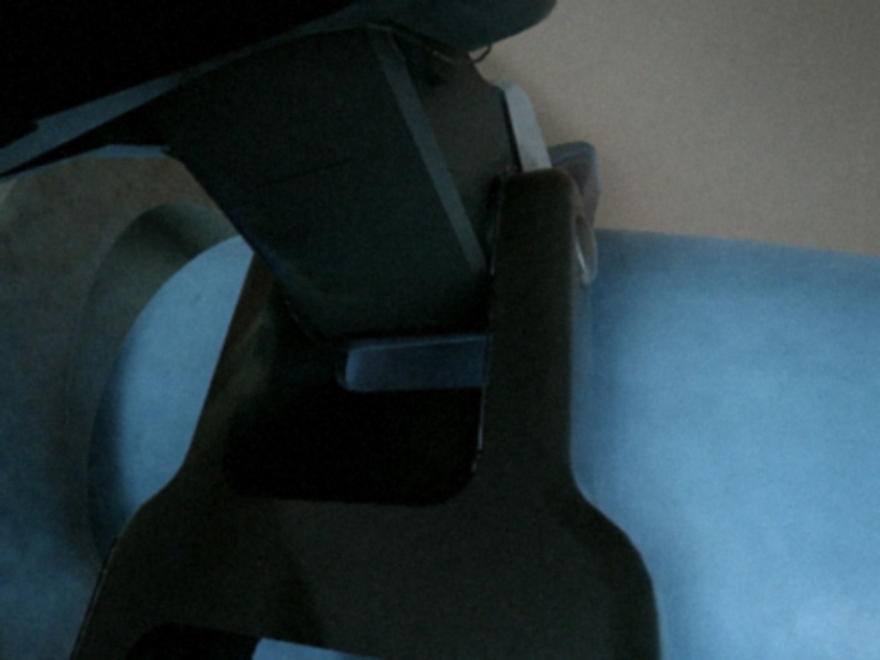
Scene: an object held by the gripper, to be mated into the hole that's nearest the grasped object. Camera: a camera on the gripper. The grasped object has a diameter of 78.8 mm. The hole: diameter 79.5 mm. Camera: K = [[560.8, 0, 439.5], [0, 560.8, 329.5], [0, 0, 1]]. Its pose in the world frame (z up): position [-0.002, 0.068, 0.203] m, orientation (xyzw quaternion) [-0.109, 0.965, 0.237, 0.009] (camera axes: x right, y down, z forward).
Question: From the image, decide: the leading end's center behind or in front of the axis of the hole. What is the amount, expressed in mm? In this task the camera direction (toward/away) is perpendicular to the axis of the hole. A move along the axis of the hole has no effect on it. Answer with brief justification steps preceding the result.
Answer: Leading end at (296, 431), hole at (215, 400)
Gap along the axis ≈ 17.7 mm
Pushed straight in, it lands at (211, 435)
Its miss has a component of 4.2 px toward the viewer
Scale that way ≈ 2.54 px/mm
Offset = 4.2 / 2.54 = 1.7 mm
=> in front, 1.7 mm
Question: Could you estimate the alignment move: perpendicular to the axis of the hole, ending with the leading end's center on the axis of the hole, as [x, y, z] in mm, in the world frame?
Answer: [1.5, -4.5, -5.3]
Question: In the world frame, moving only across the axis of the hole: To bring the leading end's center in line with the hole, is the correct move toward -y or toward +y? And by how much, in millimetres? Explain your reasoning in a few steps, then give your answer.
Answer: Move toward the bottom of the picture ≈ -6.9 mm, along [-0.25, 0.78, 0.57]
Move away from the viewer ≈ 1.7 mm, along [-0.17, 0.54, -0.82]
y: -6.9 × 0.78 + 1.7 × 0.54 = -4.5 mm
=> -y, 4.5 mm
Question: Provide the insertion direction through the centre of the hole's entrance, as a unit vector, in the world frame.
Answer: [0.95, 0.30, 0.00]
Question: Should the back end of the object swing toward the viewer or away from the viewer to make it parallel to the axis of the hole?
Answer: away
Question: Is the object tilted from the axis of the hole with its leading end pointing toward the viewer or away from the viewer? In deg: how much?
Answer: away, 24°
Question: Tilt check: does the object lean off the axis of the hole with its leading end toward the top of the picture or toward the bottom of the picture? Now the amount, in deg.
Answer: up, 8°
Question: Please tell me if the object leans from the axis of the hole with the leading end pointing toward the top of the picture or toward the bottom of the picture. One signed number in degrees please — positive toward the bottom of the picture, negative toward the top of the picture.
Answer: -8
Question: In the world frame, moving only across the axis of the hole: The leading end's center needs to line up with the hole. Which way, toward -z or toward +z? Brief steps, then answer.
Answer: Move toward the bottom of the picture ≈ -6.9 mm, along [-0.25, 0.78, 0.57]
Move away from the viewer ≈ 1.7 mm, along [-0.17, 0.54, -0.82]
z: -6.9 × 0.57 + 1.7 × -0.82 = -5.3 mm
=> -z
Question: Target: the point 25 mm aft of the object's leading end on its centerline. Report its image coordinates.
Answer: (401, 450)
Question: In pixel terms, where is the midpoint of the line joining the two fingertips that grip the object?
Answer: (581, 367)
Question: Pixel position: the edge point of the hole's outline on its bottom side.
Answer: (213, 606)
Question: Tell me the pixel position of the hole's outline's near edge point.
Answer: (65, 398)
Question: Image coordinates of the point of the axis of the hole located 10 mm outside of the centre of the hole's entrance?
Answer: (262, 398)
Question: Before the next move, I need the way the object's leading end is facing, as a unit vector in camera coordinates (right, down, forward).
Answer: [-0.85, -0.03, 0.52]
